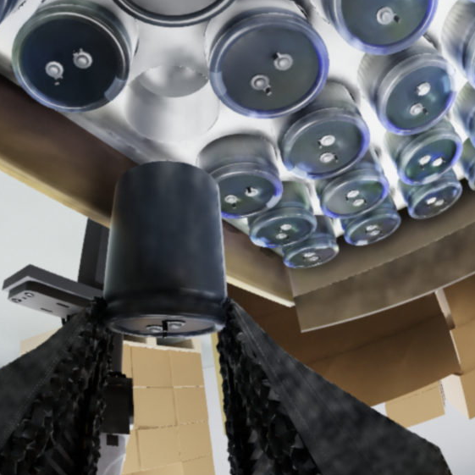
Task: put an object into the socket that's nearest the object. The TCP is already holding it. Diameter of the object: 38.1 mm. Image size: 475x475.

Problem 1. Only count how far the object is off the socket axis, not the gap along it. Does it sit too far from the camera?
Yes.
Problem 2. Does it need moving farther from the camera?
No.
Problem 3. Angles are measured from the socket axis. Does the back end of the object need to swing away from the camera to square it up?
No
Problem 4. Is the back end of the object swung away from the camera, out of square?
Yes
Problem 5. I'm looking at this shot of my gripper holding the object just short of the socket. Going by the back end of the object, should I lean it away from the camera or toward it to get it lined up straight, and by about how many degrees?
Toward the camera, 1.9°
